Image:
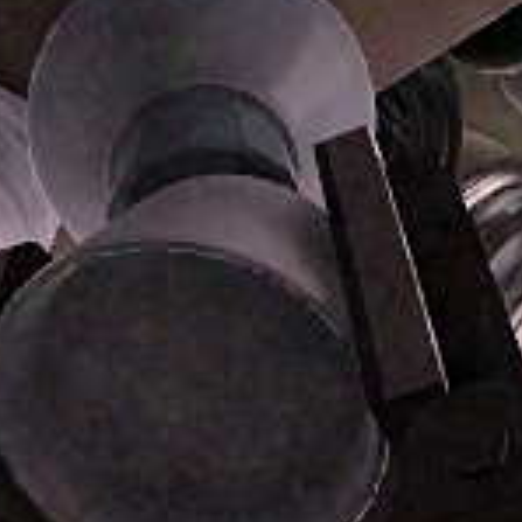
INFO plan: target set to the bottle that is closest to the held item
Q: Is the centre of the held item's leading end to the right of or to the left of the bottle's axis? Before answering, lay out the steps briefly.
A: Leading end at (231, 306), bottle at (208, 237)
Gap along the axis ≈ 23.4 mm
Pushed straight on, it lands at (224, 238)
Its miss has a component of 15.6 px to the right
Scale that way ≈ 6.17 px/mm
Offset = 15.6 / 6.17 = 2.5 mm
Answer: right
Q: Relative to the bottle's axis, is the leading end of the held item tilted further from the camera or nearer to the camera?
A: further
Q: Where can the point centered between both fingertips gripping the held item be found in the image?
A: (195, 268)
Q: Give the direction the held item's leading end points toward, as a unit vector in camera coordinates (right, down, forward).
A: [0.24, -0.15, 0.96]
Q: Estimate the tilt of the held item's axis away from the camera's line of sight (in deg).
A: 26°
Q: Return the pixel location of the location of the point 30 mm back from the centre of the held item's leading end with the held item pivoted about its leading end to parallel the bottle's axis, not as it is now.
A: (245, 441)
